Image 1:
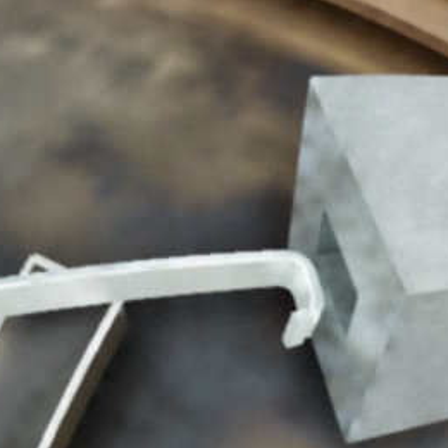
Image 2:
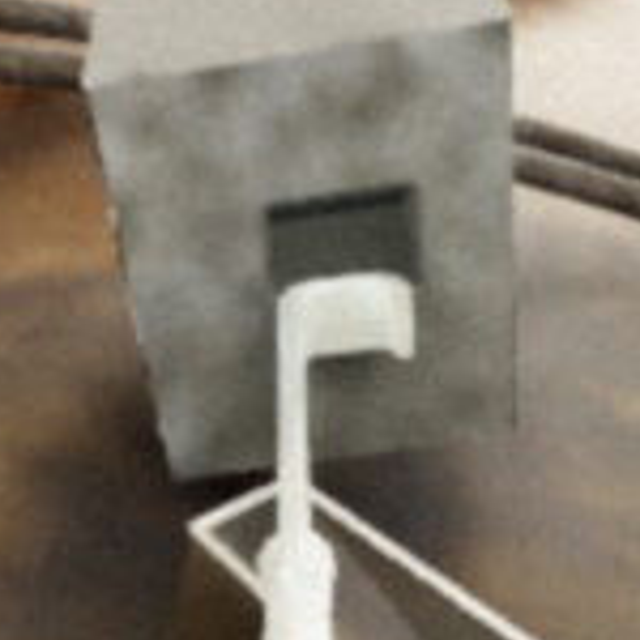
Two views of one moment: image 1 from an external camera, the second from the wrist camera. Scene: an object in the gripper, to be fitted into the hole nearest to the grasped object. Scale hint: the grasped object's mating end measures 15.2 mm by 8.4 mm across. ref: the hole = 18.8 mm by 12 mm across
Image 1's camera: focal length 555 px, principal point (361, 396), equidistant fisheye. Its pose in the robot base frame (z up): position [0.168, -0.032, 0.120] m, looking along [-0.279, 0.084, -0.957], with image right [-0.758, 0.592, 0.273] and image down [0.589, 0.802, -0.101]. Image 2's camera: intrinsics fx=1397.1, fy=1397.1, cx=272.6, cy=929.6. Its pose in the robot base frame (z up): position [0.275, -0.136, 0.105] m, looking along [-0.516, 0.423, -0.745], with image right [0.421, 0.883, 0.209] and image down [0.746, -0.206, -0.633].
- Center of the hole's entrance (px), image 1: (334, 272)
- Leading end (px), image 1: (314, 295)
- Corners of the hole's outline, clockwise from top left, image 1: (324, 206), (358, 296), (346, 338), (315, 252)
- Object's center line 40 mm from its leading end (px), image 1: (77, 320)
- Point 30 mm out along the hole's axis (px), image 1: (151, 304)
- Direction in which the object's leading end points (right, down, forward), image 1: [0.90, -0.14, 0.41]
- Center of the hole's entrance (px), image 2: (341, 245)
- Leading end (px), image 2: (345, 311)
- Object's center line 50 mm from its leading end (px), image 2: (363, 490)
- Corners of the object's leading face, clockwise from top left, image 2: (290, 281), (393, 267), (398, 340), (298, 353)
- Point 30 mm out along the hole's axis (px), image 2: (356, 376)
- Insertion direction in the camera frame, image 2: [-0.02, -0.76, 0.64]
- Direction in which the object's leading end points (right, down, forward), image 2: [0.00, -0.66, 0.75]
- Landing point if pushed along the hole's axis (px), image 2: (343, 300)
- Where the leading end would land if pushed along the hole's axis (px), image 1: (329, 293)

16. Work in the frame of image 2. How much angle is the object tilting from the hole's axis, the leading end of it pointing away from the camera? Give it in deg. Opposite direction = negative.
8

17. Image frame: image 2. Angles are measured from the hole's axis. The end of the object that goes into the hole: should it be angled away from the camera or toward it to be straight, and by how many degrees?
Toward the camera, 8°

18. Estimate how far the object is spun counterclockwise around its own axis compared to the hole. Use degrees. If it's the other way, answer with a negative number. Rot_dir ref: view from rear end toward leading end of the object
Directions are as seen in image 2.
-1

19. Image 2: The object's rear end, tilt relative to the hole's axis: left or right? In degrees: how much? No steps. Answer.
0°

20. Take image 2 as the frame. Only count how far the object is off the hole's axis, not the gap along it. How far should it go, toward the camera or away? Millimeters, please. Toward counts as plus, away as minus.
+7 mm

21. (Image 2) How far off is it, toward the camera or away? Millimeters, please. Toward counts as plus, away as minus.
-7 mm

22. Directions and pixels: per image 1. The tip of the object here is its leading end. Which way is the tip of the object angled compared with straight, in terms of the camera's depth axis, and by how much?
Away from the camera, 7°
